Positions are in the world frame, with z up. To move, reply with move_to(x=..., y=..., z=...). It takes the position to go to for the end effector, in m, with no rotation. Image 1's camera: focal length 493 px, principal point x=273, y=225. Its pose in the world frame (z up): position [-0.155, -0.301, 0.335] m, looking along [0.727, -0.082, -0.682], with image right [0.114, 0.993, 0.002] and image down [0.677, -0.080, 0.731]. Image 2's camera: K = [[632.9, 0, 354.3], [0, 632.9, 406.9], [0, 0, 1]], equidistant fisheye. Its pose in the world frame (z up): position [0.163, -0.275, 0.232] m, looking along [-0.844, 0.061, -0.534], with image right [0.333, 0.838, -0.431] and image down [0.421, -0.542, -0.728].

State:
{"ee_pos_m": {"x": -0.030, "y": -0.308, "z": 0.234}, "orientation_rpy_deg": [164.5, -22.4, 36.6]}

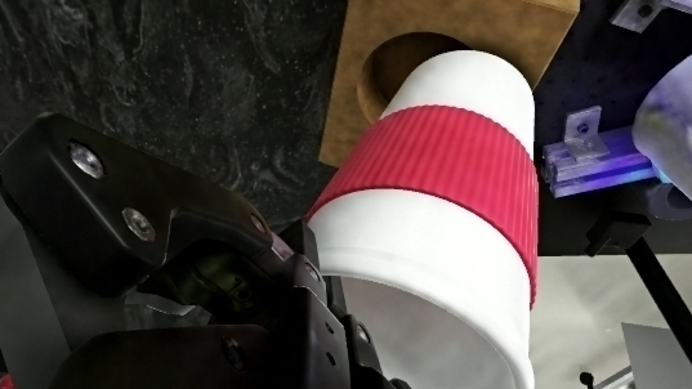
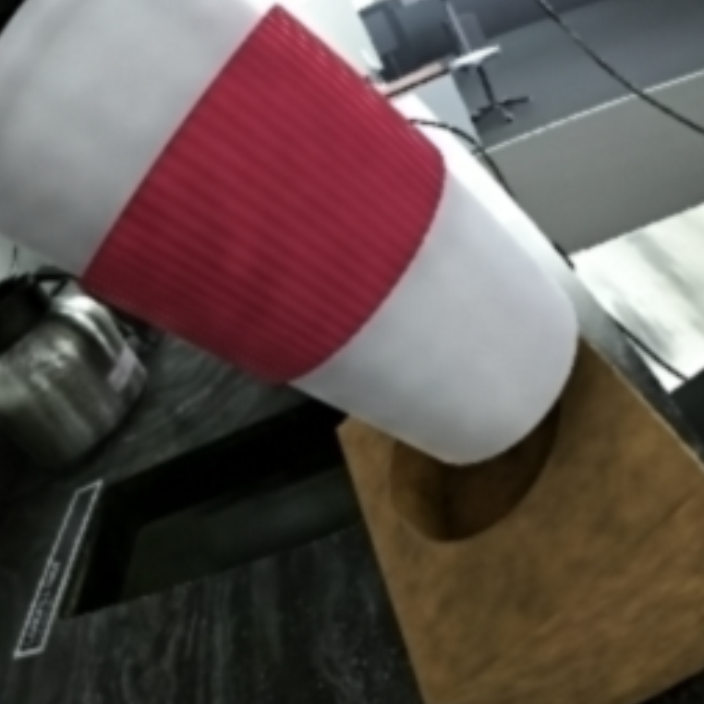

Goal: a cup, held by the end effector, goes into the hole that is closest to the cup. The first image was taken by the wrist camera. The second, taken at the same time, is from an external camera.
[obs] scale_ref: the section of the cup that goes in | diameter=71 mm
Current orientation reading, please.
[164.5, -22.4, 36.6]
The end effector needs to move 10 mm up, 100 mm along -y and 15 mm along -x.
move_to(x=-0.045, y=-0.408, z=0.244)
